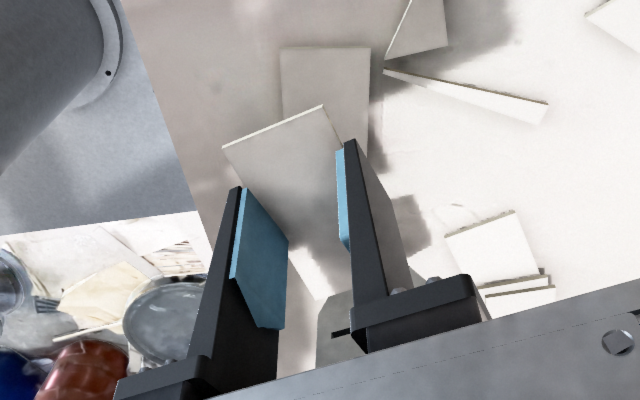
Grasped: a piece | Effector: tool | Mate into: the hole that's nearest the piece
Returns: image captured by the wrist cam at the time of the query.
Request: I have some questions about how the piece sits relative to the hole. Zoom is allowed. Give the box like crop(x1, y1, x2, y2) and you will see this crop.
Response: crop(180, 10, 570, 400)
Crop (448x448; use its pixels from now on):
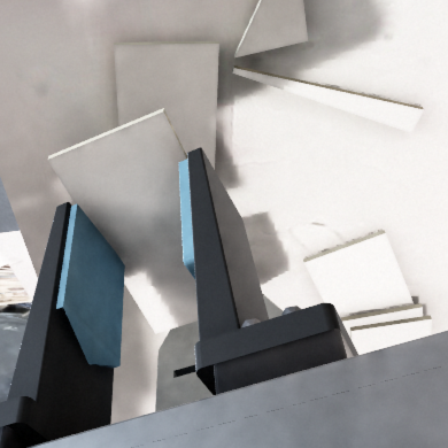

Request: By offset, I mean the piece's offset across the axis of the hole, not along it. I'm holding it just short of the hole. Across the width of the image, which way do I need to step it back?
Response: To the left.

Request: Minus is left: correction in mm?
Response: -3 mm

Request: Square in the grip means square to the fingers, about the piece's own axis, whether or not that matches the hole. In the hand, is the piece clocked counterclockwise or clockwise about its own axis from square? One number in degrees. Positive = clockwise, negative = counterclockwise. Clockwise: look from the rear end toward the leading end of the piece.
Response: -2

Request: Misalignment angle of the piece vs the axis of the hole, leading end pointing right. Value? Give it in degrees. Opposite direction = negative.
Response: 0

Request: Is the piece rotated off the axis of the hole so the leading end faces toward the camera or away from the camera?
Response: Toward

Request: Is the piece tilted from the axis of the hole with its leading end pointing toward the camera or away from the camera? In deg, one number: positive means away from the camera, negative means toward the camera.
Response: -2

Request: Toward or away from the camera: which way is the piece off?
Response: Toward the camera

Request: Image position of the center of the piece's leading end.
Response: (205, 316)

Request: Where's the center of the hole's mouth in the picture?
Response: (221, 360)

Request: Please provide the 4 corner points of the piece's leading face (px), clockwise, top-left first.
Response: (155, 329), (256, 297), (256, 302), (155, 333)

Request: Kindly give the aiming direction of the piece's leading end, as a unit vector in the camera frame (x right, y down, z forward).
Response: [0.42, 0.77, 0.48]

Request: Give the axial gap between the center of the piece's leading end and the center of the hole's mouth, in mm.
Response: 25

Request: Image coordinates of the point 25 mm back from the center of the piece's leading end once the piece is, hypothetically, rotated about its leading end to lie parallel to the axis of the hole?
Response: (174, 261)

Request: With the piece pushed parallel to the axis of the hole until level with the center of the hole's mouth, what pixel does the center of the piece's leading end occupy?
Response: (232, 364)

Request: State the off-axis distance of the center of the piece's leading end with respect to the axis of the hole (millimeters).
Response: 5
